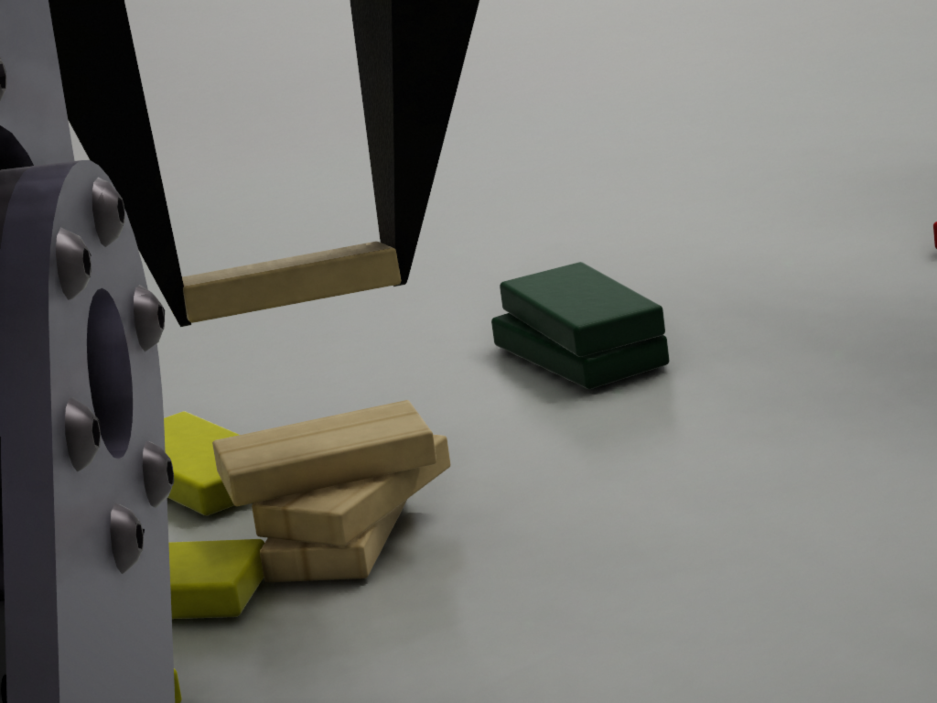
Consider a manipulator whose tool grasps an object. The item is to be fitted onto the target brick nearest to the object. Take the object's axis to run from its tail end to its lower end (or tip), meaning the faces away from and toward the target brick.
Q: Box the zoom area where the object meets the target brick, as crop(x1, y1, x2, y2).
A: crop(60, 160, 510, 610)
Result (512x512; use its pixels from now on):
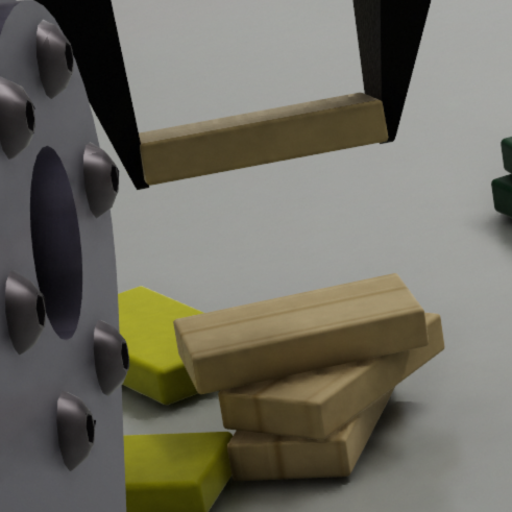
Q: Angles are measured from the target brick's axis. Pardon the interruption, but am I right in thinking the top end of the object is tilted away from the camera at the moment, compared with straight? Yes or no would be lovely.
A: Yes
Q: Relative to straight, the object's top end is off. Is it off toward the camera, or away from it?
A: away
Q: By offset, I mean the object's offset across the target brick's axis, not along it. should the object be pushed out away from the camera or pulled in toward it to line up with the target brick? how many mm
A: pushed out away from the camera, 6.4 mm
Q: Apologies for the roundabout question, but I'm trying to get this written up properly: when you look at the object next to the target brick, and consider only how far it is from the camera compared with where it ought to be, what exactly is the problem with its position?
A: It's too close to the camera
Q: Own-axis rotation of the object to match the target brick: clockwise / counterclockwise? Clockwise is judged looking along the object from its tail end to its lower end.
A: counterclockwise
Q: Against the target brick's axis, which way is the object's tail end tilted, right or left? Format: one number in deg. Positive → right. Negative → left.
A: -1
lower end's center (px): (261, 158)
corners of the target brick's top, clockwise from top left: (170, 318), (398, 270), (426, 308), (191, 358)
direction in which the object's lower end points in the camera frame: [0.16, 0.98, 0.13]
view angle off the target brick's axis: 70°
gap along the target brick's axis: 30.2 mm
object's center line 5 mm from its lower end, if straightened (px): (256, 129)
